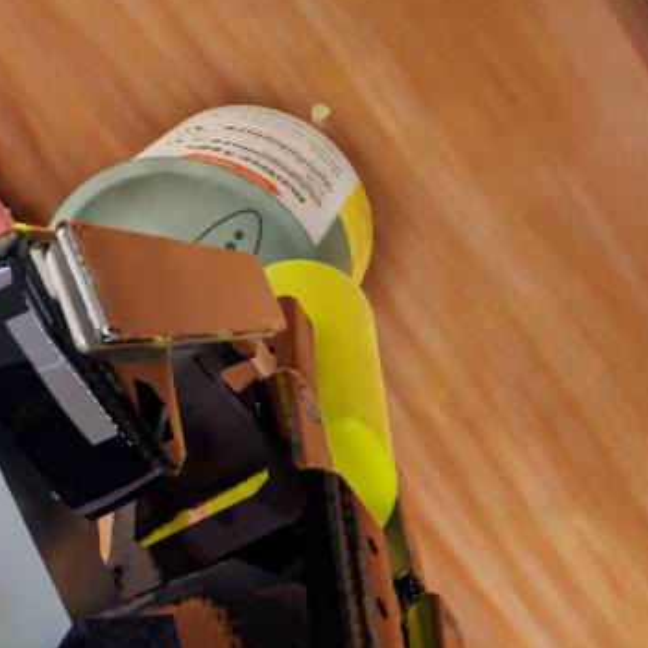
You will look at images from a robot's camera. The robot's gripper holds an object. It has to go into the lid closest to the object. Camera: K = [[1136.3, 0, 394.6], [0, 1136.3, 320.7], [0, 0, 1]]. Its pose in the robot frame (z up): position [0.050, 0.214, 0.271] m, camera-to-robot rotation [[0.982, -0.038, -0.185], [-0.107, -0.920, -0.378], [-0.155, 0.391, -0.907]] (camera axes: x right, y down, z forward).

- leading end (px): (300, 327)
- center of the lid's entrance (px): (182, 308)
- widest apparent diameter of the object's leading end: 148 px
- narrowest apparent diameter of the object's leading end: 132 px
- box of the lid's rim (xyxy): [51, 173, 317, 430]
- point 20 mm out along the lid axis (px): (149, 346)
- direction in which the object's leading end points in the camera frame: [-0.08, -0.42, 0.90]
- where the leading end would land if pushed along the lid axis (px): (313, 304)
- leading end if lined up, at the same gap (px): (164, 330)
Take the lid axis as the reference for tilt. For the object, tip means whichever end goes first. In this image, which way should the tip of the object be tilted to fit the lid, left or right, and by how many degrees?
Right, 13.6 degrees
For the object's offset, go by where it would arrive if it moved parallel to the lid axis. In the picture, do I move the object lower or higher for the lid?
Move it lower in the picture.
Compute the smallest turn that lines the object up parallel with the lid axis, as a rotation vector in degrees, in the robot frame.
[-3, -13, 0]
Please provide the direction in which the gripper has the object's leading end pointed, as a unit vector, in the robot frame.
[-0.23, 0.06, -0.97]
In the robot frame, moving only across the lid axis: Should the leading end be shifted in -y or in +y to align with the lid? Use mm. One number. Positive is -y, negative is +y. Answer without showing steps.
-0.6
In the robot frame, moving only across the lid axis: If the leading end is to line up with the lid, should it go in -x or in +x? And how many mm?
-x, 28.7 mm
